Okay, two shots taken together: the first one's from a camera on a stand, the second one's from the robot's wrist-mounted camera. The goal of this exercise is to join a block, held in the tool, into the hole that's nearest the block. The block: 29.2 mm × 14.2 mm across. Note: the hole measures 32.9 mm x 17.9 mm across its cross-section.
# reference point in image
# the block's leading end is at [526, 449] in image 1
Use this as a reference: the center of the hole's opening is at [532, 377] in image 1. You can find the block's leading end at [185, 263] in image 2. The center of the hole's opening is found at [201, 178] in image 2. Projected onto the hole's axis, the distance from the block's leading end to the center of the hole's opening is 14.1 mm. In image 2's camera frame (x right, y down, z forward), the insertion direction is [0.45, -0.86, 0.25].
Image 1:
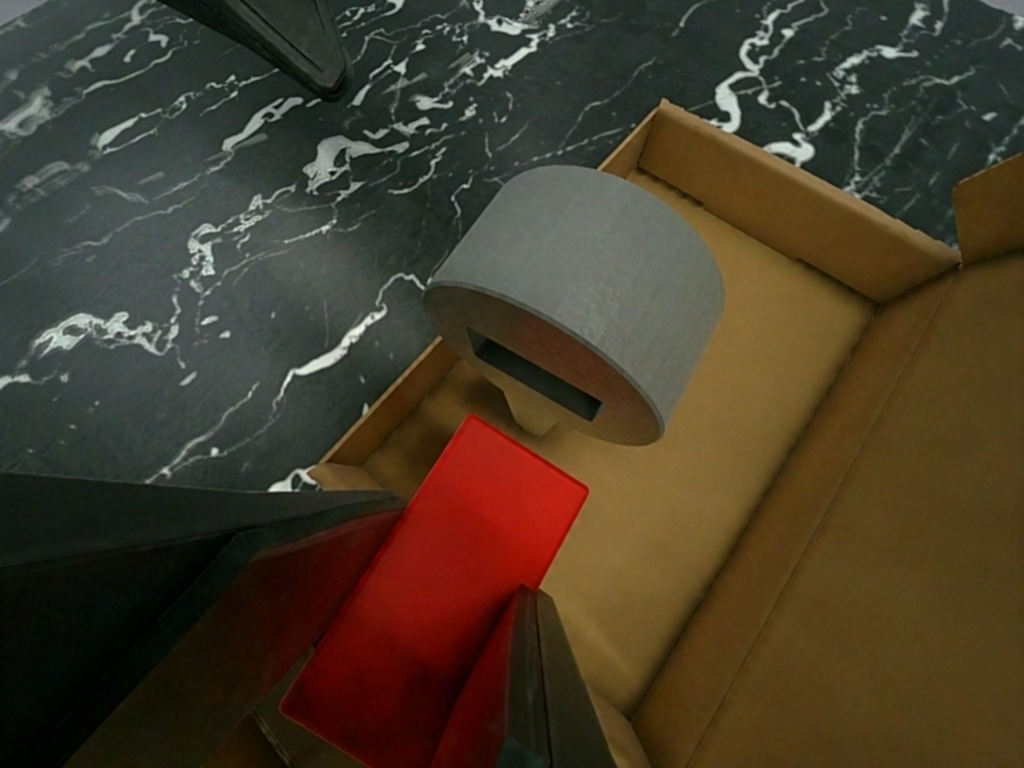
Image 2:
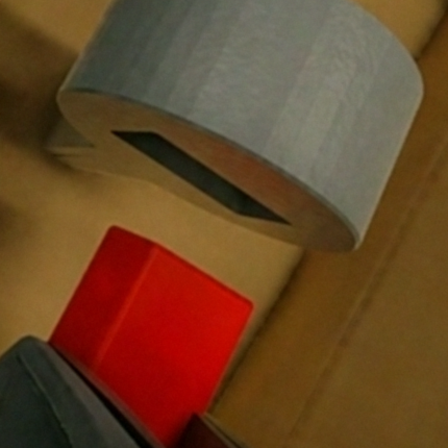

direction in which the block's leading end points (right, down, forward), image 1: [0.52, -0.82, 0.21]
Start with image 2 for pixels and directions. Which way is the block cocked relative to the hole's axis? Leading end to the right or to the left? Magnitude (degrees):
right, 1°
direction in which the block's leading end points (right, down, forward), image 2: [0.46, -0.86, 0.23]
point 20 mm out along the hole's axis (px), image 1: [483, 455]
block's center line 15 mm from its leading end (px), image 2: [146, 340]
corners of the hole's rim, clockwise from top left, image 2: [107, 130], [155, 131], [296, 226], [237, 215]
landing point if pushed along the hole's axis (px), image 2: [219, 195]
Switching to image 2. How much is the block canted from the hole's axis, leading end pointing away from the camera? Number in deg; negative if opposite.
-1
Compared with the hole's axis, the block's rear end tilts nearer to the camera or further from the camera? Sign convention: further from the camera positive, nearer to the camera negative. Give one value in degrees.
1
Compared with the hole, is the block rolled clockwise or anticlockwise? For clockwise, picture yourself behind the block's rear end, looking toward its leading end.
clockwise
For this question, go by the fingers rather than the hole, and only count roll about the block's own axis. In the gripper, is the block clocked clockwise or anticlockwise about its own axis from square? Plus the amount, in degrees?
clockwise, 11°
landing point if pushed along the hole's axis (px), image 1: [558, 396]
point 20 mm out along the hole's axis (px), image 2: [150, 281]
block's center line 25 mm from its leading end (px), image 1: [462, 556]
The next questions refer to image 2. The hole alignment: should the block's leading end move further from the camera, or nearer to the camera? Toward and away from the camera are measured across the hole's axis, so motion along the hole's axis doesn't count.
nearer
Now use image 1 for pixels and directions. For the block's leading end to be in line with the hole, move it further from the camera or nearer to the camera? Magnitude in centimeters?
nearer, 0.25 cm
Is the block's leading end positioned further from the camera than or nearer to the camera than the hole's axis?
further
